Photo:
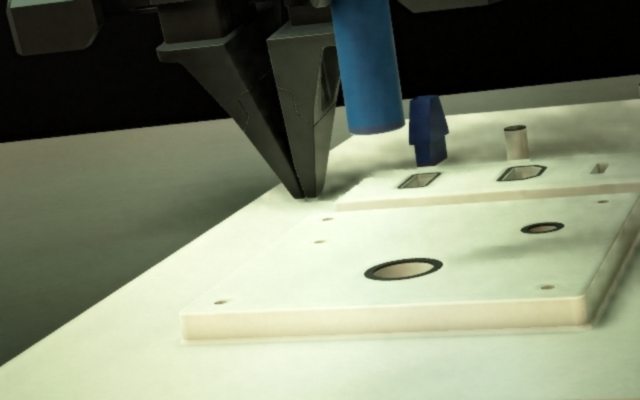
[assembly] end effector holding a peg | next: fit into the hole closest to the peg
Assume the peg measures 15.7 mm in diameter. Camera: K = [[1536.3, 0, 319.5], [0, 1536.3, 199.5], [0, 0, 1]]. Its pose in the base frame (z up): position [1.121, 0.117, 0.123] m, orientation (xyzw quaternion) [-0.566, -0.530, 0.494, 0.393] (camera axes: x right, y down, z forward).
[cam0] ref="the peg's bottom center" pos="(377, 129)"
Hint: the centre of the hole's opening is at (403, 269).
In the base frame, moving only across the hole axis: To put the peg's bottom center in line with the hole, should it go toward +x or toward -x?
+x
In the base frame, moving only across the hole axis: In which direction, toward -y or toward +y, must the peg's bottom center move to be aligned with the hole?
+y
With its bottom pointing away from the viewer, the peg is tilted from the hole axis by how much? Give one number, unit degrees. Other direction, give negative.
-0.5
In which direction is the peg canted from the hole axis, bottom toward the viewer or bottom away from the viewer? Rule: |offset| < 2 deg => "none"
none
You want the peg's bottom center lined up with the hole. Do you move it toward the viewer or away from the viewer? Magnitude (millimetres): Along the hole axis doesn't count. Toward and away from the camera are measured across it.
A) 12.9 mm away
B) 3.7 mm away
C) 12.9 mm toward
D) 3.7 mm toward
D
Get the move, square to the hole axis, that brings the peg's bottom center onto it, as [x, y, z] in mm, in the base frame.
[3.6, 2.0, 0.0]
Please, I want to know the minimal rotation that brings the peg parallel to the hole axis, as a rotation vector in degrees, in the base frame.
[0, 0, 0]
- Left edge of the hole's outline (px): (372, 273)
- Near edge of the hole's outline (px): (404, 276)
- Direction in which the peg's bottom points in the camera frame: [0.15, 0.97, 0.19]
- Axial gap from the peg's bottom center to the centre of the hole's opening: 39.1 mm
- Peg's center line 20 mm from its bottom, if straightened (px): (367, 57)
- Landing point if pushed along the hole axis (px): (396, 266)
